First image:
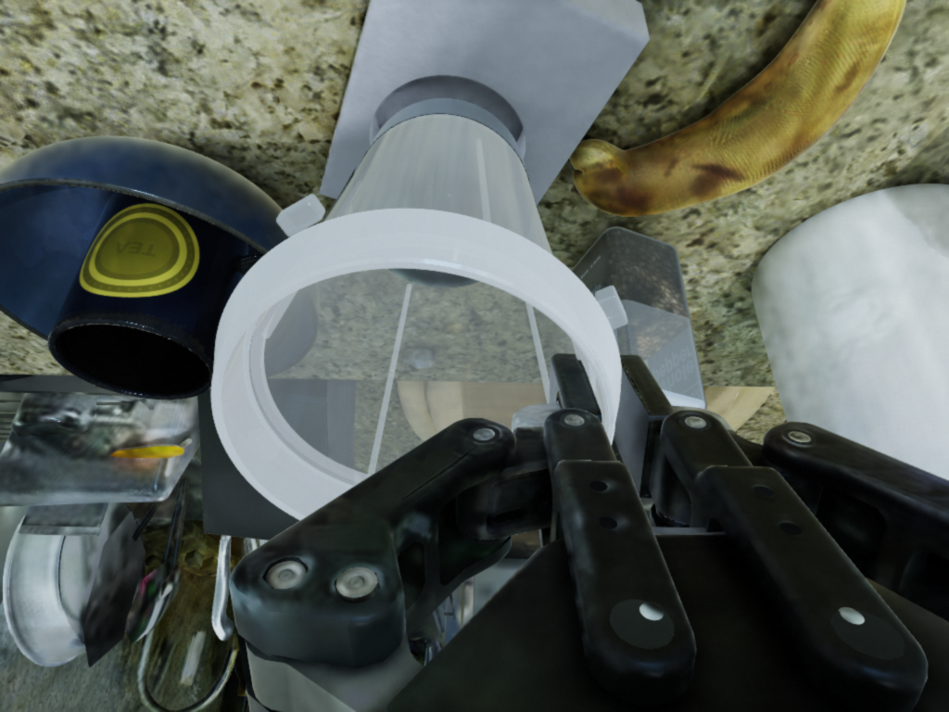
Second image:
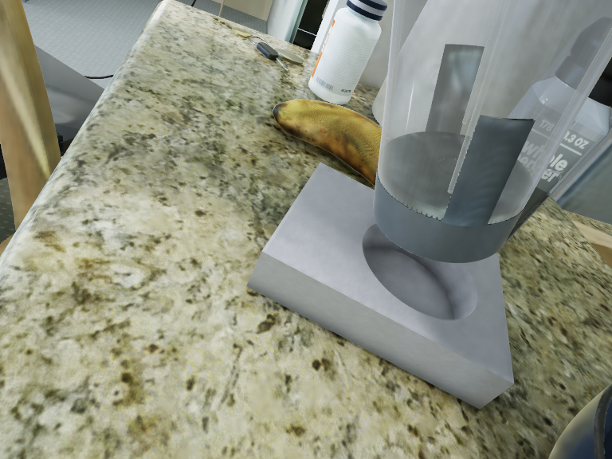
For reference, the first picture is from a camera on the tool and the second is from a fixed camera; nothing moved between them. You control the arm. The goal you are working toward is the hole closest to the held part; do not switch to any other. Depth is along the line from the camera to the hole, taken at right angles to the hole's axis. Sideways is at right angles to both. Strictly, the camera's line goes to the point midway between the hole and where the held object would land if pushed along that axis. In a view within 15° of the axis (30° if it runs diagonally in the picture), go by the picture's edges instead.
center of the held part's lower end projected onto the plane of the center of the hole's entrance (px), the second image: [405, 260]
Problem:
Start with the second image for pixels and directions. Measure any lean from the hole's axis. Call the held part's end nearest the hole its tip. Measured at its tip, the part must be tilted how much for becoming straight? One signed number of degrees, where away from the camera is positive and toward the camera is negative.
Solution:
-11°
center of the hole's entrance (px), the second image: [420, 265]
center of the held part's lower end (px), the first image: [445, 179]
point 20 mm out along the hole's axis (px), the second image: [438, 242]
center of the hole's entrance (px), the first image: [447, 146]
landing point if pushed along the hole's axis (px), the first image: [449, 129]
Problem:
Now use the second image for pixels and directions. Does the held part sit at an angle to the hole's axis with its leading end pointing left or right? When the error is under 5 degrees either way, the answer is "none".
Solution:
right
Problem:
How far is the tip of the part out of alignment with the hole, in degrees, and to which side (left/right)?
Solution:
15 degrees, right
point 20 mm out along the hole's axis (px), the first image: [445, 174]
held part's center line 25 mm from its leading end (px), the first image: [443, 203]
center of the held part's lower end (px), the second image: [437, 217]
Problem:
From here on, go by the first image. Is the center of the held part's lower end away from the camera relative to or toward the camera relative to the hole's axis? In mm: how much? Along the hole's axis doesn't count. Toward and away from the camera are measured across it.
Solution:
10.2 mm toward
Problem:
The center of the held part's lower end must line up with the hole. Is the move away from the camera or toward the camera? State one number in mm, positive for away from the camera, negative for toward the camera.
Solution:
10.2
